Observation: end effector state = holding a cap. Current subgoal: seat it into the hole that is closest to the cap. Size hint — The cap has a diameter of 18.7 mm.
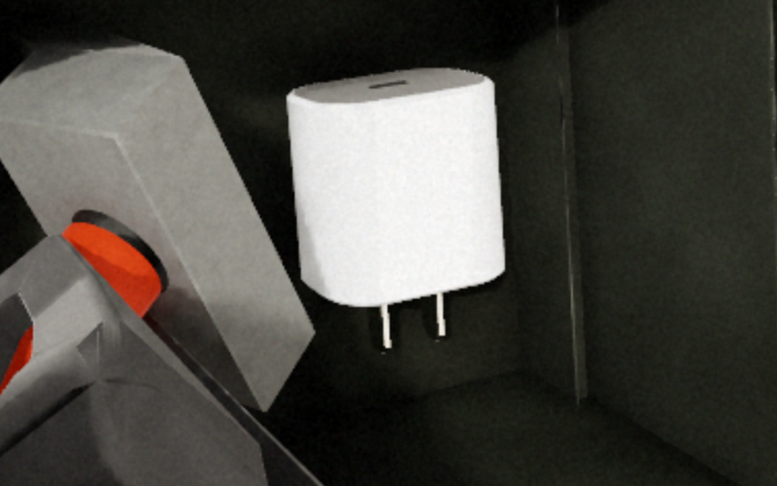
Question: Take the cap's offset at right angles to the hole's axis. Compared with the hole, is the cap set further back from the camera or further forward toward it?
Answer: Further back
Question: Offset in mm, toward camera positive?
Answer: -3 mm
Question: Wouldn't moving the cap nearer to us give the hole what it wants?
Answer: Yes
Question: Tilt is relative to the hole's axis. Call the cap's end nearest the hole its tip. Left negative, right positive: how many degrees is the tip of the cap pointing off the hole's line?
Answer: -4°
